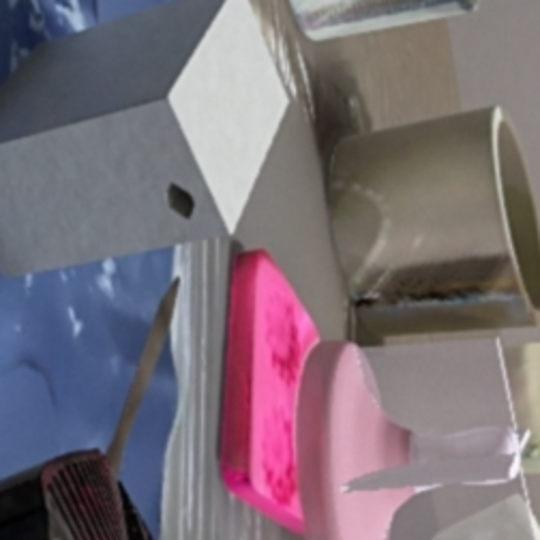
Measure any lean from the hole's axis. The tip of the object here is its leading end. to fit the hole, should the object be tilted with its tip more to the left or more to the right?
right
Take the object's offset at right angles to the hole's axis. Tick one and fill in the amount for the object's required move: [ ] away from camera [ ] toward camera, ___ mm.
Toward camera, 3.6 mm
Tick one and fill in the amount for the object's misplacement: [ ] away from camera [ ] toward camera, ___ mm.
Away from camera, 3.6 mm
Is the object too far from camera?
Yes
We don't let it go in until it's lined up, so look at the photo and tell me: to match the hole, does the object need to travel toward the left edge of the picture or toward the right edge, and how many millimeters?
Toward the left edge, 6.3 mm
